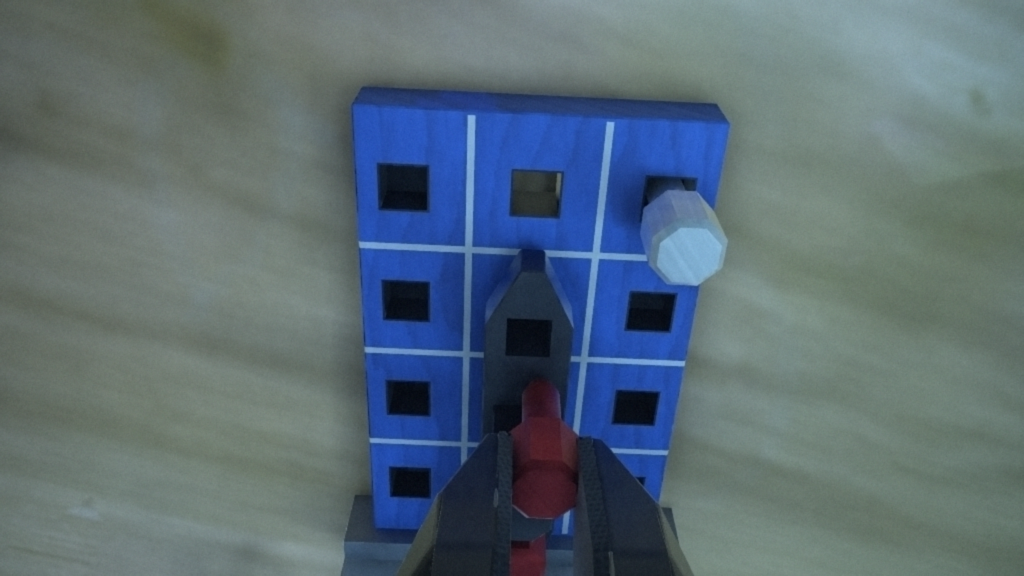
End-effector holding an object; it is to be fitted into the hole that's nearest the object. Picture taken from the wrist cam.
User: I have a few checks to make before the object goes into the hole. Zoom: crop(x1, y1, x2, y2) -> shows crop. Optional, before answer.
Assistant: crop(390, 270, 670, 550)
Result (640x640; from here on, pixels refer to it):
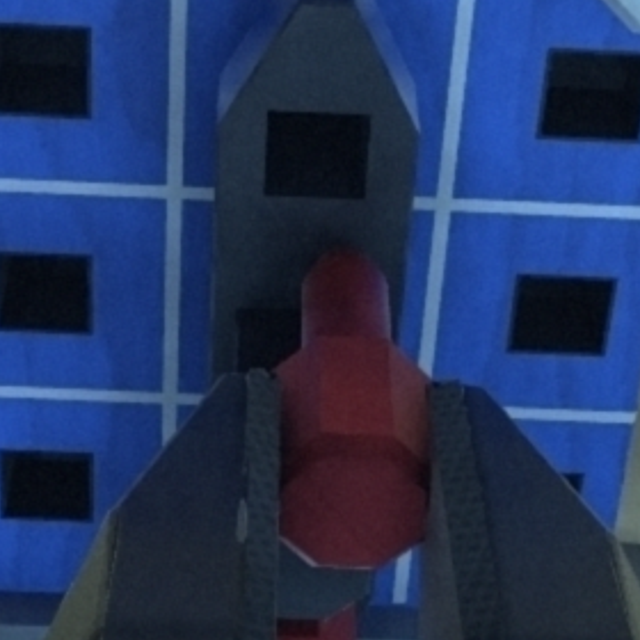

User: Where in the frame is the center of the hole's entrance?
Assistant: (316, 155)

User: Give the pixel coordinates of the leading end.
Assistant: (343, 268)

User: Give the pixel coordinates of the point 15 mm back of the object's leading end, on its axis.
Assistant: (348, 393)

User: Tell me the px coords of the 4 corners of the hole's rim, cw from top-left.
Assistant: (267, 109), (372, 114), (365, 200), (262, 195)

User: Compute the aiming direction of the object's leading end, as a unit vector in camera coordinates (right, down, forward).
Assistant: [0.01, -0.46, 0.89]

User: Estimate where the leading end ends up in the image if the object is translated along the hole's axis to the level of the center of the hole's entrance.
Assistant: (343, 256)

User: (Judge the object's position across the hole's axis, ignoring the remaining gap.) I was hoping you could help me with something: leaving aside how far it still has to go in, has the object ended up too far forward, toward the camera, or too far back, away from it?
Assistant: back

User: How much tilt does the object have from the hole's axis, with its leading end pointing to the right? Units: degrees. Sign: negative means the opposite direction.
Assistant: 0

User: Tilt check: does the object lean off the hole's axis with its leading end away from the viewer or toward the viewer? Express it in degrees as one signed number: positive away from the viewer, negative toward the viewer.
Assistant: 3

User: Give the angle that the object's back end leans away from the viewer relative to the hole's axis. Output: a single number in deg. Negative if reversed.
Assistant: -3

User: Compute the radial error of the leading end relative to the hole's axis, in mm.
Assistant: 9.5
